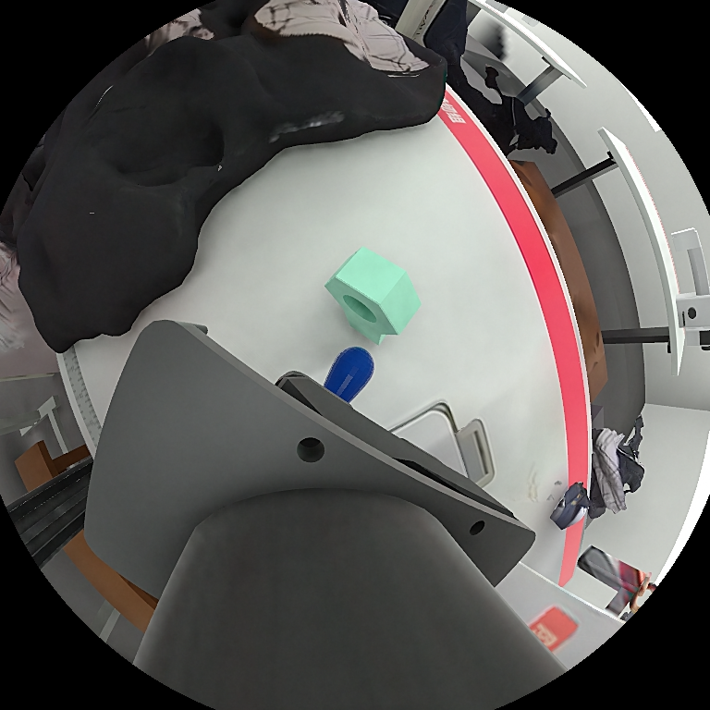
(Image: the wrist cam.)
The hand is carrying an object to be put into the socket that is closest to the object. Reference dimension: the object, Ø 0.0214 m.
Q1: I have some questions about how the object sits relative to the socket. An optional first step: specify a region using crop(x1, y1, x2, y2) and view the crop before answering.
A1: crop(320, 290, 460, 430)
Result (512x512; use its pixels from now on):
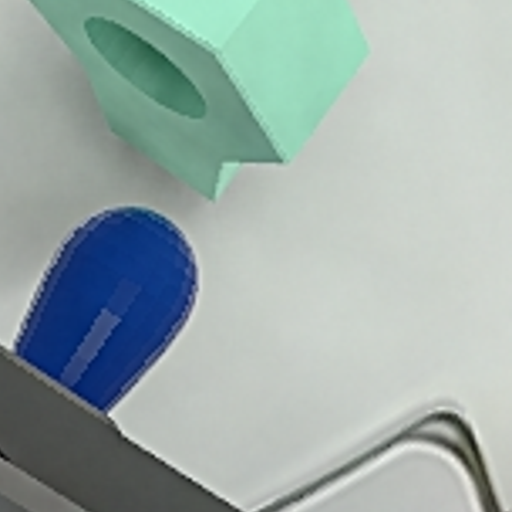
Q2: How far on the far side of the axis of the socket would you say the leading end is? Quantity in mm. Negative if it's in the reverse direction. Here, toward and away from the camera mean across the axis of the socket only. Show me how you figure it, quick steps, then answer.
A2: Leading end at [164, 218], socket at [144, 69]
Gap along the axis ≈ 15.5 mm
Pushed straight in, it lands at [226, 135]
Its miss has a component of 2.1 px away from the camera
Scale that way ≈ 1.9 px/mm
Offset = 2.1 / 1.9 = 1.1 mm
Final answer: 1.1
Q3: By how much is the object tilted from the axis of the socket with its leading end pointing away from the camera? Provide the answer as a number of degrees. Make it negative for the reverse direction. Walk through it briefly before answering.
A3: If it were straight, the object would be seen about 80° from end-on
It's seen about 80° from end-on
Its back end leans 80 - 80 = 0°
Final answer: 0
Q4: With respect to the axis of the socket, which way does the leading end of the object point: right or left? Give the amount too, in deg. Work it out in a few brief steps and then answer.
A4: Leading end at [164, 218]
20 mm back along its center line: [89, 335]
If it were straight, that would be at [80, 329]
The difference has a component of 11.2 px right
At about 7.03 px/mm, that's 11.2 / 7.03 = 1.6 mm
Its back end leans asin(1.6 / 20) = 5° that way, so its leading end points left
Final answer: 5 degrees left
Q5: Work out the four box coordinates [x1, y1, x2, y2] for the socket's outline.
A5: [83, 16, 206, 118]
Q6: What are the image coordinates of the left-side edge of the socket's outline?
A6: [84, 22]
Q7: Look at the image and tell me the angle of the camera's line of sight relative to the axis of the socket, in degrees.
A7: 74
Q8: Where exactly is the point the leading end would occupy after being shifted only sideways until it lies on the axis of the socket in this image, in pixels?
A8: [80, 150]
